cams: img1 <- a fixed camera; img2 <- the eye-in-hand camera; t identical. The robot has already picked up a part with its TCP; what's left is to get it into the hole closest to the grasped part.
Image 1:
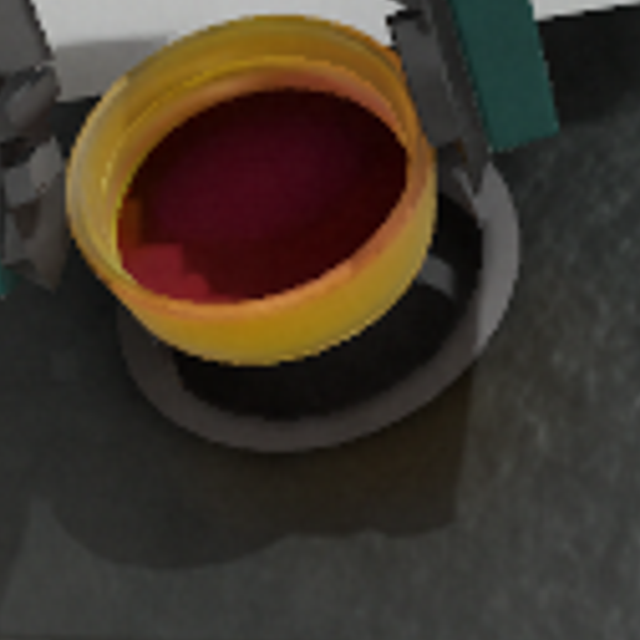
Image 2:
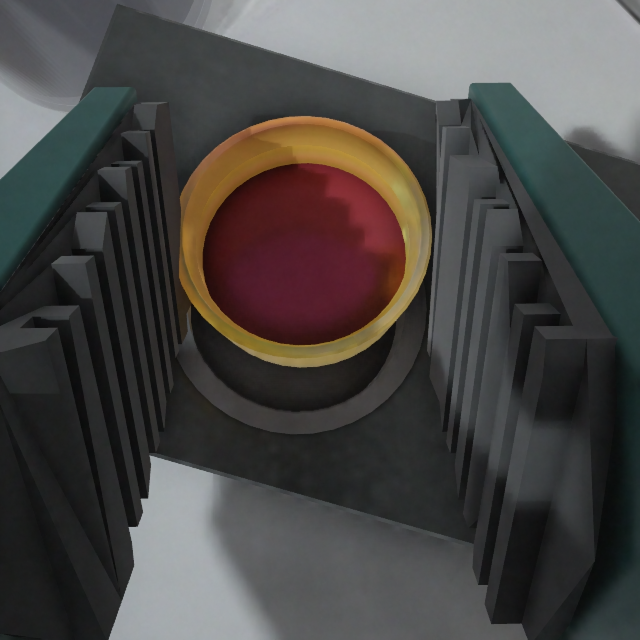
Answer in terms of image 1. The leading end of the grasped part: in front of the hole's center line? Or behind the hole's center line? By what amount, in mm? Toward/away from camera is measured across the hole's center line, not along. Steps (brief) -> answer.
Image 1: leading end at (268, 229), hole at (305, 271)
Image 2: leading end at (304, 264), hole at (297, 302)
Let g be the gap along the axis, d the offset away from image 1's camera, and s the offset to the right in image 1
s ≈ -0.7 mm
In image 1 it looks 4.3 mm out along the axis: 0.61 g + 0.8 d = 4.3
In image 2 it looks 4.4 mm out along the axis: 0.23 g - 0.85 d - 0.47 s = 4.4
Solving: g = 9.8 mm, d = -2.1 mm
Final answer: 2.1 mm in front

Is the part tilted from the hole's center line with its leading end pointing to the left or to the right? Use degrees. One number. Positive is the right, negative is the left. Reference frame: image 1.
-5

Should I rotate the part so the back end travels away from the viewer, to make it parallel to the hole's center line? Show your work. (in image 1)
Leading end at (268, 229)
10 mm back along its center line: (239, 159)
If it were straight, that would be at (224, 156)
The difference has a component of 9.4 px toward the viewer
At about 10.04 px/mm, that's 9.4 / 10.04 = 0.9 mm
Its back end leans asin(0.9 / 10) = 5° that way, so its leading end points away from the viewer
Final answer: Yes
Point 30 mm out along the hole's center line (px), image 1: (172, 50)
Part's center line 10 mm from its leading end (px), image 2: (301, 231)
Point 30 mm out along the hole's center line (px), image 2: (318, 226)
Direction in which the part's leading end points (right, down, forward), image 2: [0.01, 0.27, 0.96]
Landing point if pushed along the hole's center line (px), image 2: (299, 285)
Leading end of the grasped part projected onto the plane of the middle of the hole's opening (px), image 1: (307, 293)
